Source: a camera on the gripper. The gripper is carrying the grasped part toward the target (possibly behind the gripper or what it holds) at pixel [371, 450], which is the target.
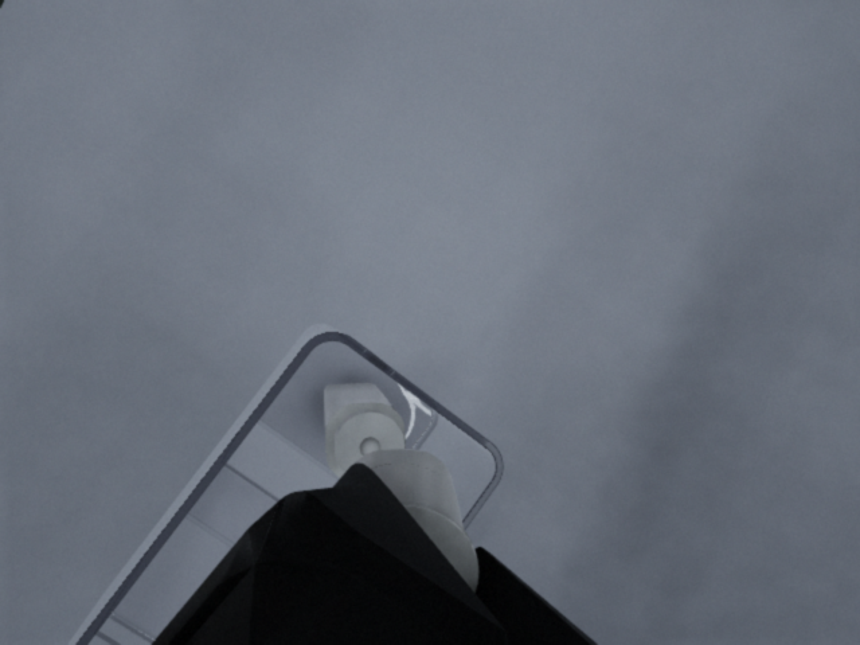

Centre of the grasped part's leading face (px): (398, 499)
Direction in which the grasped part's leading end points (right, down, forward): [-0.06, -0.25, 0.97]
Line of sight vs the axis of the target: 13 degrees
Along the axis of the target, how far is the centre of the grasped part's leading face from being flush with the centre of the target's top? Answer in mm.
Hard to tell when looking along the axis: roughly 37 to 56 mm. A side view would help.
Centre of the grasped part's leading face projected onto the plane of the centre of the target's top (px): (377, 456)
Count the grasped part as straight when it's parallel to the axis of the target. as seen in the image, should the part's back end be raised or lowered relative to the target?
it should be raised.
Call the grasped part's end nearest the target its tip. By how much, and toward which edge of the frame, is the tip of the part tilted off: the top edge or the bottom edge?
13° toward the top edge
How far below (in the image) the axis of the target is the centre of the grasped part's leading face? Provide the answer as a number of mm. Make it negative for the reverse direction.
+1.6
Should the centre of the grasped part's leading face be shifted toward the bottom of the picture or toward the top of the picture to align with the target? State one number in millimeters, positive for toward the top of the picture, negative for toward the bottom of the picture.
+1.6
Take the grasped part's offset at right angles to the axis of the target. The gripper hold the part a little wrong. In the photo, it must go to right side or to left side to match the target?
Left side
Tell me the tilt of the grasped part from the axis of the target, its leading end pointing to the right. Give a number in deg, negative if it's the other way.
+7
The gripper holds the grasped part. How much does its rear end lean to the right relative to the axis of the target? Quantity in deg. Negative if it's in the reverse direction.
-7
